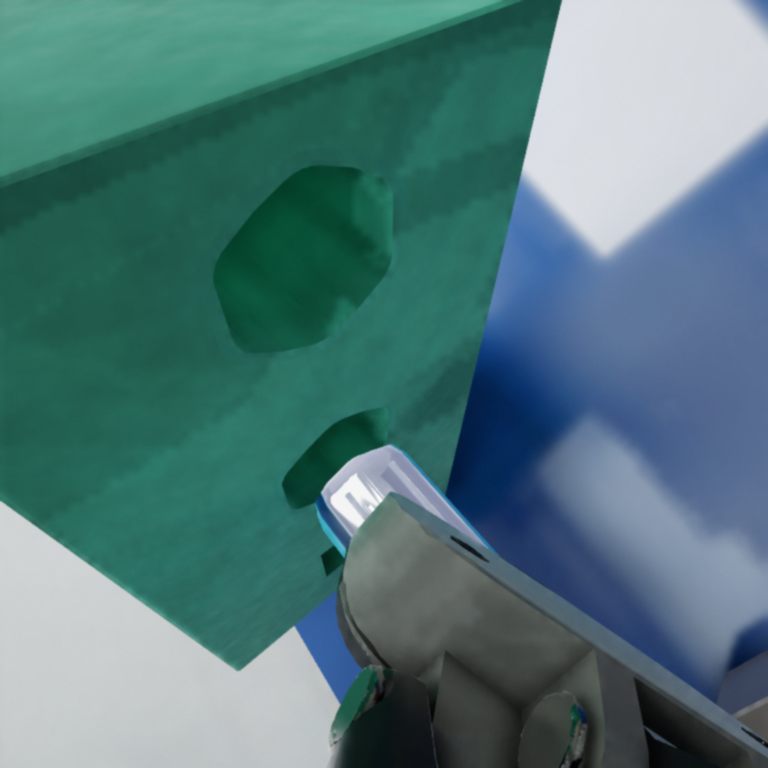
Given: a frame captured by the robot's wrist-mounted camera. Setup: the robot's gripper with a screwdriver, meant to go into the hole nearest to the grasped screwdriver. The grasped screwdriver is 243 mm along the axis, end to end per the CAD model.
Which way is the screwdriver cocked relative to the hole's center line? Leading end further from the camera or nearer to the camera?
Nearer
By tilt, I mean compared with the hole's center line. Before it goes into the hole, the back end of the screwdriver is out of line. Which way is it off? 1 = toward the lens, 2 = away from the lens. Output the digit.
2
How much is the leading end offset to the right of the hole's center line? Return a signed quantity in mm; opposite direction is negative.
-0.3
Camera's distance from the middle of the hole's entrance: 11.5 cm
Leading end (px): [350, 474]
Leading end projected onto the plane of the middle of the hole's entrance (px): [337, 459]
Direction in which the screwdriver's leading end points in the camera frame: [-0.63, -0.67, 0.40]
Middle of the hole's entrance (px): [339, 459]
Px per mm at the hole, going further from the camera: 1.9
